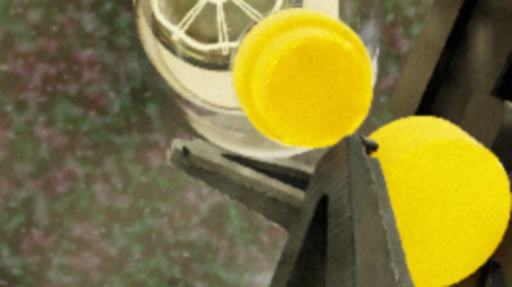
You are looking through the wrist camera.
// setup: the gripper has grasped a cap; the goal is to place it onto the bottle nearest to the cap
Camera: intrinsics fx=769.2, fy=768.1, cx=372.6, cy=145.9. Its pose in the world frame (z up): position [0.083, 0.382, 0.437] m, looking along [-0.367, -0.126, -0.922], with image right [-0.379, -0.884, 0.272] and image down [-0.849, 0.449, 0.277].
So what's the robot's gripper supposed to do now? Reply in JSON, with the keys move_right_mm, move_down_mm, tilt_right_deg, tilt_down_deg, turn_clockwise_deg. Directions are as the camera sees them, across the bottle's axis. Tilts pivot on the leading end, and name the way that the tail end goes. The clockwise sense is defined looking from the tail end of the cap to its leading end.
{"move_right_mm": -10.8, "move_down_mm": -12.2, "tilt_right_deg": -5, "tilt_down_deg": -4, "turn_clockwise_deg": 0}
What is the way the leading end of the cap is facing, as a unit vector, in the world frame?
[0.10, 0.05, -0.99]
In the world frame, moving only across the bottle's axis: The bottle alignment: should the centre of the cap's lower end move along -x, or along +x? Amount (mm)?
15.4 mm +x
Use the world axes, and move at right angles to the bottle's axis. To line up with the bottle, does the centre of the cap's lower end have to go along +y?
Yes
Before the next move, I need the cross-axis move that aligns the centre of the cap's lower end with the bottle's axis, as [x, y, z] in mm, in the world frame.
[15.4, 5.1, 0.0]
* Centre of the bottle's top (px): (317, 93)
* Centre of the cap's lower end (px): (411, 190)
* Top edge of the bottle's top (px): (316, 34)
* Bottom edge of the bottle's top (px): (318, 149)
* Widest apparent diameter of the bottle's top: 117 px
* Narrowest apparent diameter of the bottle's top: 110 px
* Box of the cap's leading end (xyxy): [336, 115, 481, 260]
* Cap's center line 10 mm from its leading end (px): (433, 212)
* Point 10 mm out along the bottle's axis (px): (327, 103)
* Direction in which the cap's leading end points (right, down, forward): [-0.35, -0.34, 0.88]
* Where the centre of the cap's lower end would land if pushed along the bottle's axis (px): (366, 143)
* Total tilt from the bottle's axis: 6°
